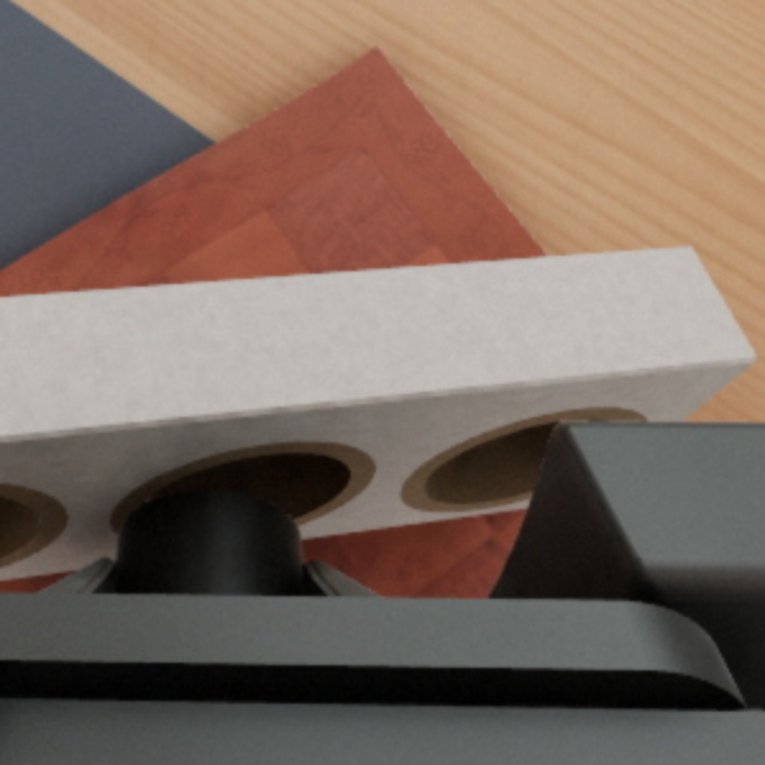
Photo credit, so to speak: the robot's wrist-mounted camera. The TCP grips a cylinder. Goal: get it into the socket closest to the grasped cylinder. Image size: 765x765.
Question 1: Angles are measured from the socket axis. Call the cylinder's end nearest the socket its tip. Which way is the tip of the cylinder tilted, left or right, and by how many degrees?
Right, 10 degrees
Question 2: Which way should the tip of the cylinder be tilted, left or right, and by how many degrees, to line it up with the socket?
Left, 10 degrees
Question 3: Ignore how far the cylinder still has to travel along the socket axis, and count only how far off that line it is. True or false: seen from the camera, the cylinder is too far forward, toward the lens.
False
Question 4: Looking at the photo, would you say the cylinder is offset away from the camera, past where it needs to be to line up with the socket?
Yes
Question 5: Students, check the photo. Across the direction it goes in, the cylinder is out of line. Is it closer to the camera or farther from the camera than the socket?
Farther
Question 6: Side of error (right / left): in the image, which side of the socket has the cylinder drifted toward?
Left
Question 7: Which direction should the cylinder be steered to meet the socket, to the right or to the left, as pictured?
It should be steered to the right.
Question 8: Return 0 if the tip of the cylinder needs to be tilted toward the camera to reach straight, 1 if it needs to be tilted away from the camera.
0
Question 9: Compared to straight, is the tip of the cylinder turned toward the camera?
No
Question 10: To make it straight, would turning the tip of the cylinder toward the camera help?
Yes
